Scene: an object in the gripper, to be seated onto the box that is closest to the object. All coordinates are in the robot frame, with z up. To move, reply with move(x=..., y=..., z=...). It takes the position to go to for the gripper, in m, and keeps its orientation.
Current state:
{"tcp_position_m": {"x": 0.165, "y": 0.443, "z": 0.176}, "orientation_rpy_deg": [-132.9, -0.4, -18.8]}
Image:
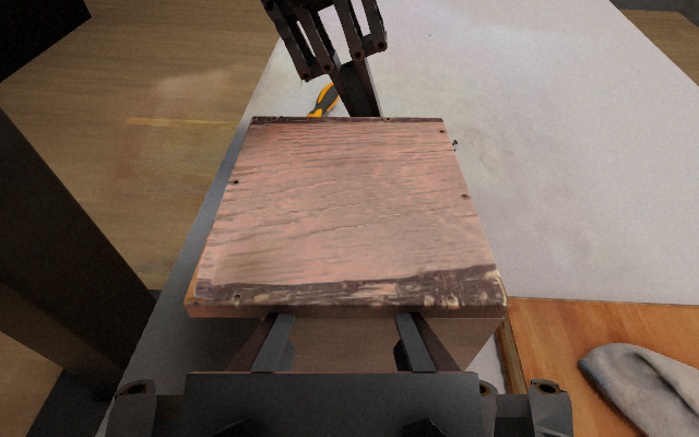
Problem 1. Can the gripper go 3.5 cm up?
move(x=0.165, y=0.443, z=0.211)

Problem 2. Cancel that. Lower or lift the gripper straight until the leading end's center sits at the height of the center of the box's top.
move(x=0.165, y=0.443, z=0.138)
